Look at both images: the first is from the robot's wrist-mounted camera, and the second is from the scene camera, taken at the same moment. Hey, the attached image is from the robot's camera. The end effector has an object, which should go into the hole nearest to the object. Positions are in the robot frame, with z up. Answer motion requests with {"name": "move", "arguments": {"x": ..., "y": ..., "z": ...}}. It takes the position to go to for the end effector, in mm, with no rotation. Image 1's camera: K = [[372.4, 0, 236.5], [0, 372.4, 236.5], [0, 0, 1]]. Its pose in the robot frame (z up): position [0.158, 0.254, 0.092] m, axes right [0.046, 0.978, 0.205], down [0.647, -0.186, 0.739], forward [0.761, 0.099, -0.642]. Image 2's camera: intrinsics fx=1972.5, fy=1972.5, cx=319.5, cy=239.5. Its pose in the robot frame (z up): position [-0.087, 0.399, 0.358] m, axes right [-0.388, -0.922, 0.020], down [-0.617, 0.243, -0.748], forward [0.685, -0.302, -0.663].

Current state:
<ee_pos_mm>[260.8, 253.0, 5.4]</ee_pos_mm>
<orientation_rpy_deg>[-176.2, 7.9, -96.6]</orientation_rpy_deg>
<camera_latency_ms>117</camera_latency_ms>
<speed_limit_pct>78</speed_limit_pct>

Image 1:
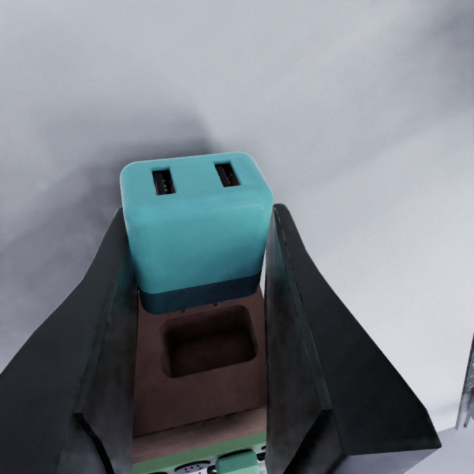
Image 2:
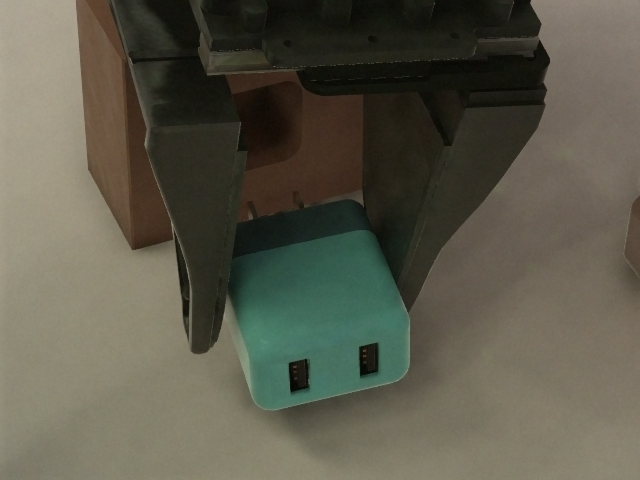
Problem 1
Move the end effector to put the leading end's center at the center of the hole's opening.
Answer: {"name": "move", "arguments": {"x": 291.0, "y": 253.4, "z": 5.5}}

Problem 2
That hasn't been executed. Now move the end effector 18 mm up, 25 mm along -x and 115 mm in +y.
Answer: {"name": "move", "arguments": {"x": 235.8, "y": 368.0, "z": 23.4}}
